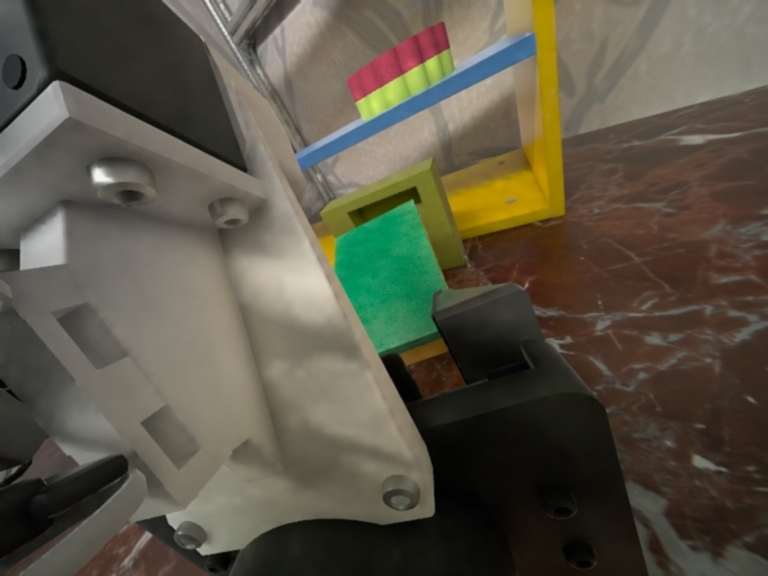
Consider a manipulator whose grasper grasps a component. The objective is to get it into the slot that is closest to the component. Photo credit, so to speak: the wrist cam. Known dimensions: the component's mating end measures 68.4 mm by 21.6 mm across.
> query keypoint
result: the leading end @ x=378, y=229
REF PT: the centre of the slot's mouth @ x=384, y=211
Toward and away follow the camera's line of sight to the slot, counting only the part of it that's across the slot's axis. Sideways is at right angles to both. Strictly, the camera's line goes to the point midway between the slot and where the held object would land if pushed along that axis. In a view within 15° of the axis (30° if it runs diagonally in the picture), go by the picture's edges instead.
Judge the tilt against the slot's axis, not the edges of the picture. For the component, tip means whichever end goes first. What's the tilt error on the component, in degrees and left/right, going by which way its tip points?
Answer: 19° left

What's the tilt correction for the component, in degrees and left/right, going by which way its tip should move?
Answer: 19° right

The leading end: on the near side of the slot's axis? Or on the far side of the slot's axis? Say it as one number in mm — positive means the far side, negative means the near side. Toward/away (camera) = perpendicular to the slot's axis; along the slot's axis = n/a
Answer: -1.6

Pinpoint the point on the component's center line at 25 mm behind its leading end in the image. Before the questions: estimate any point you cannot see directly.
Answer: x=382, y=247

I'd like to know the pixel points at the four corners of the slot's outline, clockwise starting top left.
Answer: x=346, y=212, x=415, y=185, x=425, y=209, x=358, y=232

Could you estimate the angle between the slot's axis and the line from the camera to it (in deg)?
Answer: 29 degrees

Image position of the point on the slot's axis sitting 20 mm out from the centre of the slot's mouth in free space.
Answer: x=379, y=221

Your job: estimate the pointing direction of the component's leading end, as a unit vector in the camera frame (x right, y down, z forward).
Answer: [-0.11, -0.71, 0.70]

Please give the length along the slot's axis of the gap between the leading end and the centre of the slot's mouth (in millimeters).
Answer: 33.1 mm

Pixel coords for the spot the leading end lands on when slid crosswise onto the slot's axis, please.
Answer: x=375, y=229

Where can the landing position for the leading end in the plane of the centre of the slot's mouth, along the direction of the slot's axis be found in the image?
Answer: x=387, y=210

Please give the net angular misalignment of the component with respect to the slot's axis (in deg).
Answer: 20 degrees
